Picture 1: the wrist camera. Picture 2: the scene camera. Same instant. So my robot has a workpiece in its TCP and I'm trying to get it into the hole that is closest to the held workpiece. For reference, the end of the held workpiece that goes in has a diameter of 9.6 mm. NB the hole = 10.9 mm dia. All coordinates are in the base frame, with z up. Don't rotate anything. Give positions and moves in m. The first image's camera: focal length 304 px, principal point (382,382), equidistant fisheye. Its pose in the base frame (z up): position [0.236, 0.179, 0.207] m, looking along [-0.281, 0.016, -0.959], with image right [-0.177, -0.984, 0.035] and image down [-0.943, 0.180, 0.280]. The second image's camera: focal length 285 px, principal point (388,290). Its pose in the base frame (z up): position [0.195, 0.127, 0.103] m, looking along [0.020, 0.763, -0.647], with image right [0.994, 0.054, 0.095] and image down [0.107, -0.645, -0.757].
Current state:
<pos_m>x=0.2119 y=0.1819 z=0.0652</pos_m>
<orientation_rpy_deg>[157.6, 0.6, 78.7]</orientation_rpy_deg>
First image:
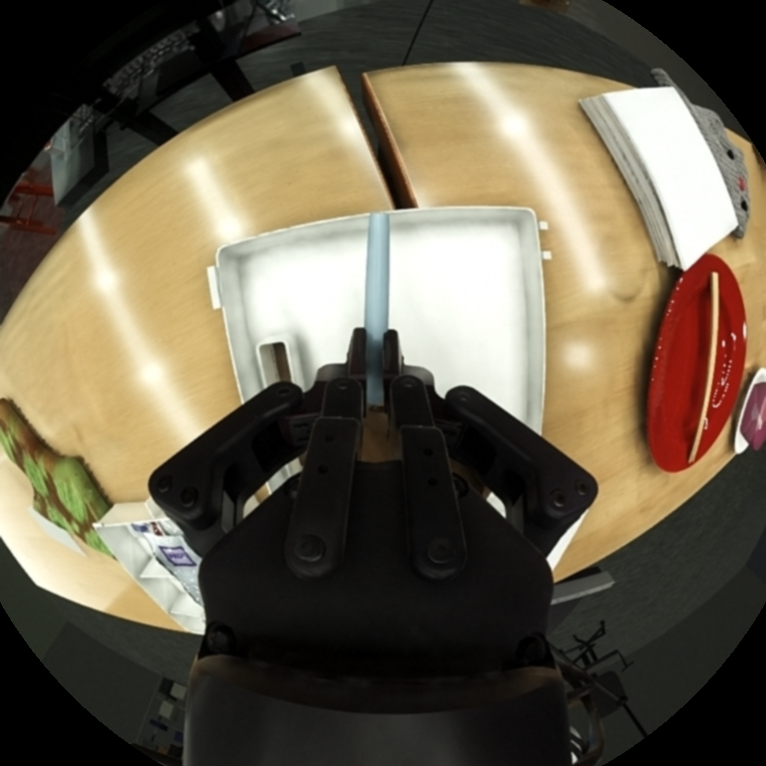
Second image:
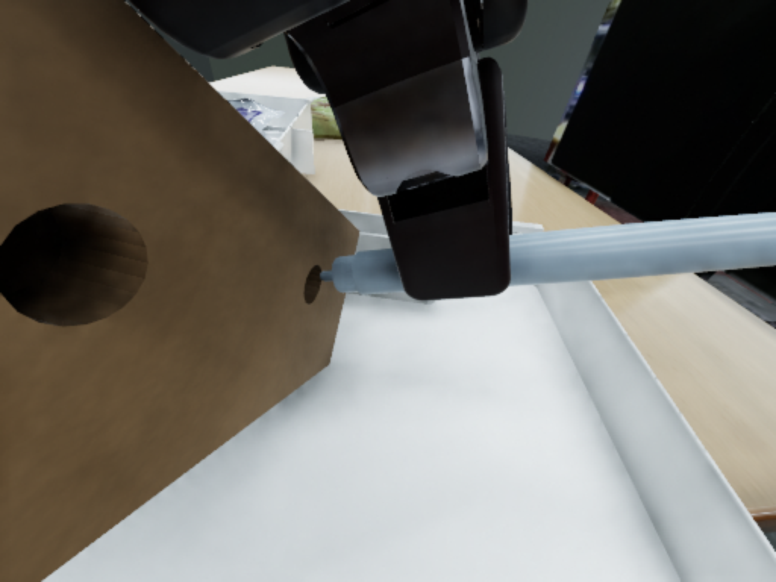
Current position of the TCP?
x=0.2119 y=0.1819 z=0.0652
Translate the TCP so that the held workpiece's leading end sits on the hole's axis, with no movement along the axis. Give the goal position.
x=0.2115 y=0.1797 z=0.0637
